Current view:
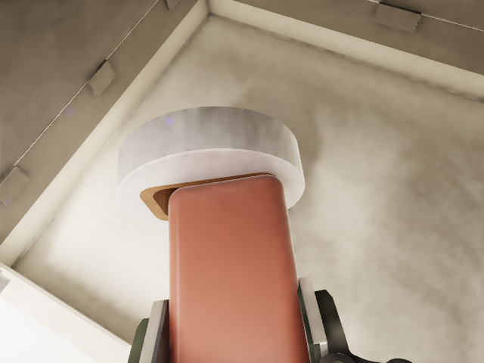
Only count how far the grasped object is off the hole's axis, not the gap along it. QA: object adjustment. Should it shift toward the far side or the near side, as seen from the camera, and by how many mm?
Far side, 13.5 mm
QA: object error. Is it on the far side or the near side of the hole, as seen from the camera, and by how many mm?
Near side, 13.5 mm
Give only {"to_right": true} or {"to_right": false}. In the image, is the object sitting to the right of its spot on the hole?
{"to_right": true}
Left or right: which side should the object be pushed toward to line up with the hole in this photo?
left
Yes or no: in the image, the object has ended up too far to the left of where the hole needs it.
No
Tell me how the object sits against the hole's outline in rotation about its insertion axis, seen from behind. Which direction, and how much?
Counterclockwise, 3 degrees
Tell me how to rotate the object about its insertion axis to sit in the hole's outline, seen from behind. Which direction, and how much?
Clockwise, 3 degrees
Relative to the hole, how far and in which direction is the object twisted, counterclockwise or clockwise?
It's twisted 3° counterclockwise.
